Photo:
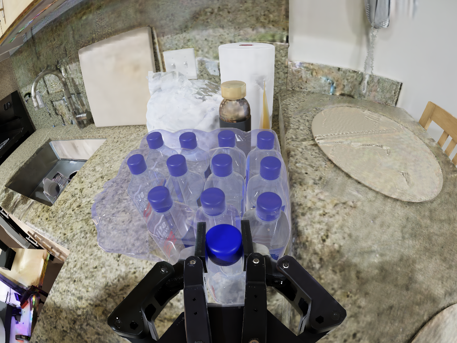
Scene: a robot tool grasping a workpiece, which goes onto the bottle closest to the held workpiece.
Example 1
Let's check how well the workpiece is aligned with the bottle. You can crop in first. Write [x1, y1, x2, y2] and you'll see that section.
[180, 210, 280, 310]
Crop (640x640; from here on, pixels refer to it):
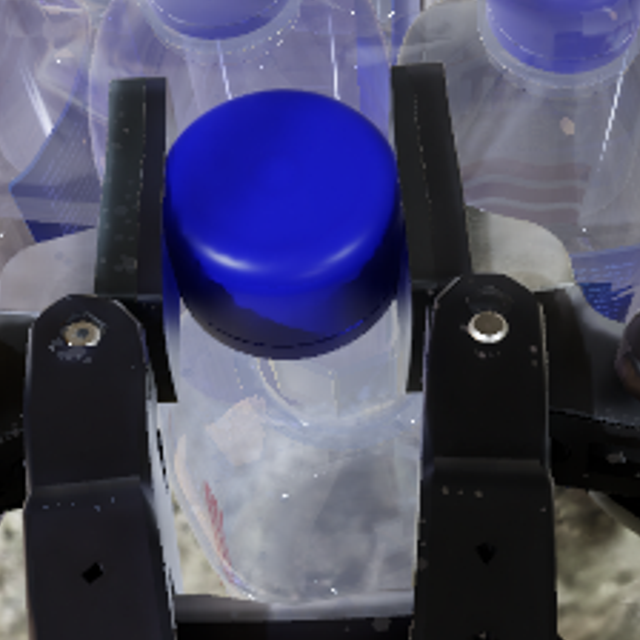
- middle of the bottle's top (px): (337, 300)
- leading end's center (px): (289, 261)
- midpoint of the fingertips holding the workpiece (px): (279, 126)
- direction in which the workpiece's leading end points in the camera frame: [0.06, 0.80, 0.60]
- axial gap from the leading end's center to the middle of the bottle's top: 15 mm
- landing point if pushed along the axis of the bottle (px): (297, 308)
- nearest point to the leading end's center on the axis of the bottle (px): (333, 253)
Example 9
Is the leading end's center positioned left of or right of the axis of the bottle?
left
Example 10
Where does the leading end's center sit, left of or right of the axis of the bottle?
left
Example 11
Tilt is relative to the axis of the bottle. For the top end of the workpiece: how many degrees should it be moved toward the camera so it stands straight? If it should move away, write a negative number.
+5°
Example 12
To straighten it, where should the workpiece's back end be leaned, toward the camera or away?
It should be leaned toward the camera.
